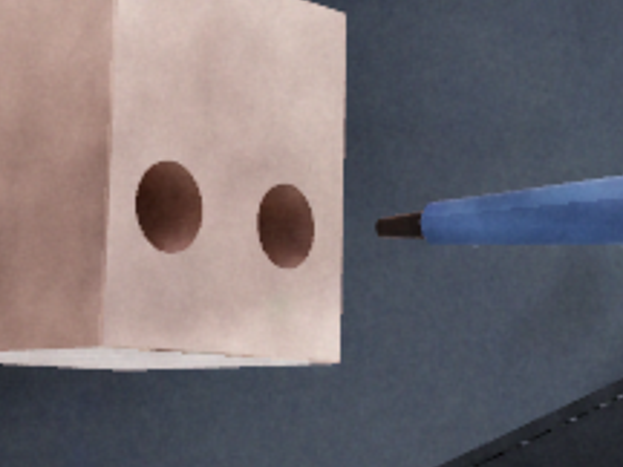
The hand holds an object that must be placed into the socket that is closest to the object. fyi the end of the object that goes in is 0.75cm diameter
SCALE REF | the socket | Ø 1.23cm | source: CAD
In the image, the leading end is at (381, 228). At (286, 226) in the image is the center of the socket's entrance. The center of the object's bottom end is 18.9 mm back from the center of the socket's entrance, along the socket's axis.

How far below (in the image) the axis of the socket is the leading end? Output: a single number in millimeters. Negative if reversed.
1.5
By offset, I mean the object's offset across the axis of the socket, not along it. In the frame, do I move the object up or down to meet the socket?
up
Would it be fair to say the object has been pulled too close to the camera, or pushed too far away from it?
pulled
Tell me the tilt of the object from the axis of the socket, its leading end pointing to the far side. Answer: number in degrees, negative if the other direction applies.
1
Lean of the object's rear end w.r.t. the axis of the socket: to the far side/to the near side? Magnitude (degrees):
1° to the near side
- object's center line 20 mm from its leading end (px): (504, 219)
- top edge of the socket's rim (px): (282, 183)
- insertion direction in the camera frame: [-0.82, 0.10, 0.57]
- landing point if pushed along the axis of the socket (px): (276, 237)
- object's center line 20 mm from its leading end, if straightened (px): (505, 216)
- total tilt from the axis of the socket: 1°
